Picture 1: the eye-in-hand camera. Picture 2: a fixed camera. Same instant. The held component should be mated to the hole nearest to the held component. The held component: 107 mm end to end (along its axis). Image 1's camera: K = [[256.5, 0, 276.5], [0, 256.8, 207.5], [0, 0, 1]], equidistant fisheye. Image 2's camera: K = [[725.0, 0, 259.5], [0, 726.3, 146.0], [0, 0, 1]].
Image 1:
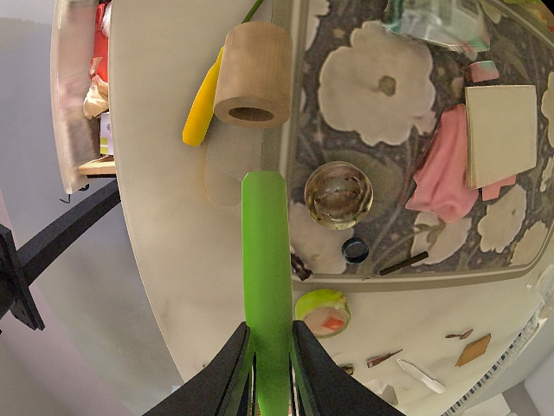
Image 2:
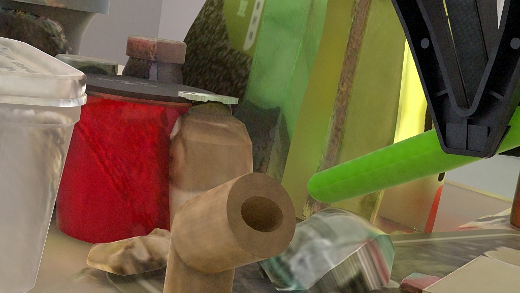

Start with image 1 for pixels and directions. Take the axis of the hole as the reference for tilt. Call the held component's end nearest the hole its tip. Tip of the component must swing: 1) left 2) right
2
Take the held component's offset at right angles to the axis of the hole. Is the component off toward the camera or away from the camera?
toward the camera
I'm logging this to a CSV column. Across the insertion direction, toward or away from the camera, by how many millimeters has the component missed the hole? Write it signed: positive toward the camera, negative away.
3.0
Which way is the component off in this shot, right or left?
It's off to the right.
